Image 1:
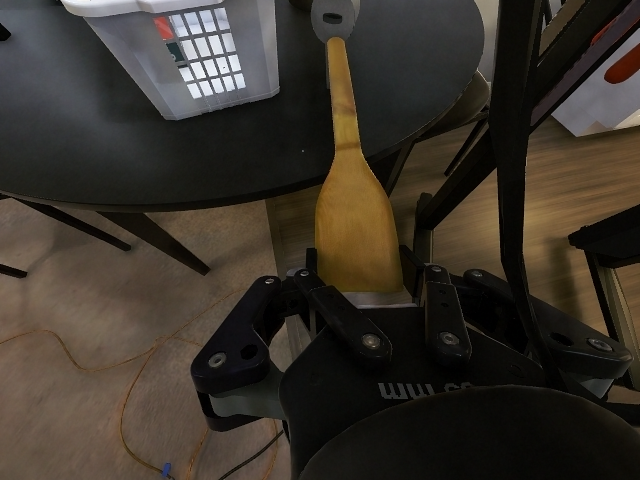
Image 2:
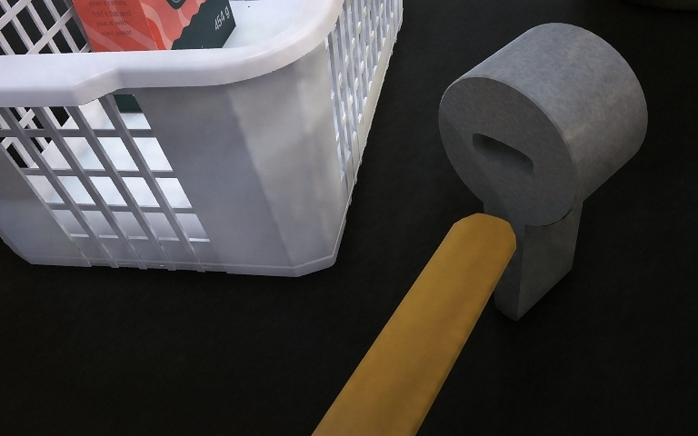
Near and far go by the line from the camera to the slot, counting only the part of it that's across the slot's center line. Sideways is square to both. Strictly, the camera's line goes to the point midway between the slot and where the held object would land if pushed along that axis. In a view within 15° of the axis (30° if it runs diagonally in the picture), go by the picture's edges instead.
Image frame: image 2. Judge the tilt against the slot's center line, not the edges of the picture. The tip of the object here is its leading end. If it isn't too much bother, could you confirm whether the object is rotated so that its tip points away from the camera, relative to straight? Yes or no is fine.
Yes

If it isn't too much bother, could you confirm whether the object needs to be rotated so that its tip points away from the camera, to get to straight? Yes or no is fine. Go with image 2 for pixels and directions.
No

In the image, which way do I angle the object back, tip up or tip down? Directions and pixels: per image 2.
Tip down

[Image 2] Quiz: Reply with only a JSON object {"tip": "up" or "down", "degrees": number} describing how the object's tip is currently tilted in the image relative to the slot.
{"tip": "up", "degrees": 15}

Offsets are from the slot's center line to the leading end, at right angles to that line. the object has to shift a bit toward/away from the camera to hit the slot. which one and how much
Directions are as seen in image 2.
toward, 6.9 mm

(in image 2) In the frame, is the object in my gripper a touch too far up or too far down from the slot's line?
down
